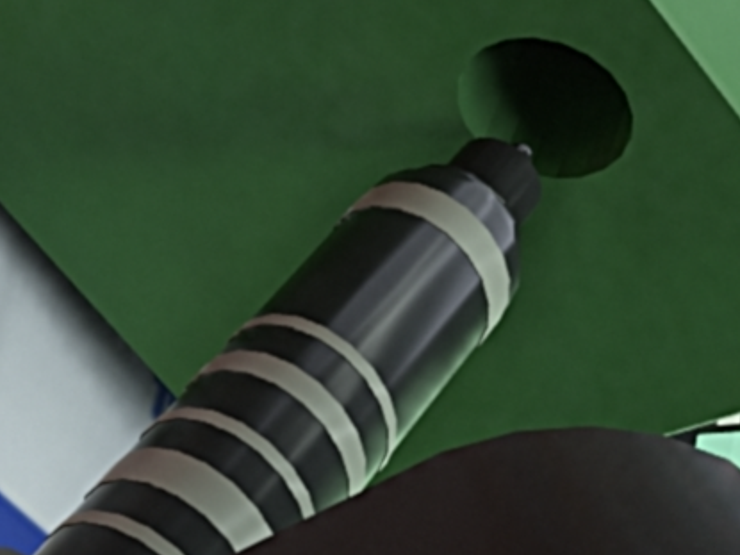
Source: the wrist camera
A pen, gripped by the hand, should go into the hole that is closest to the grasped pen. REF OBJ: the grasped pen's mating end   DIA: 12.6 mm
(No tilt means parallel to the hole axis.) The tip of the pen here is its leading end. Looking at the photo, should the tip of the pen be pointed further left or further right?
It should be pointed further left.
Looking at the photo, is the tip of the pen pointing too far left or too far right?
It's pointing too far right.
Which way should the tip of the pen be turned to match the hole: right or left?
Left
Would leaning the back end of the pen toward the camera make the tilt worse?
Yes
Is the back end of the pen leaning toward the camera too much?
Yes
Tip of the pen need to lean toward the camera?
Yes
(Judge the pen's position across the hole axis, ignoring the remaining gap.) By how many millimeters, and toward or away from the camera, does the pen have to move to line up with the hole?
3 mm toward the camera.
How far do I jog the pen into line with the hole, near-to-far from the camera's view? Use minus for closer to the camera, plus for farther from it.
-3 mm
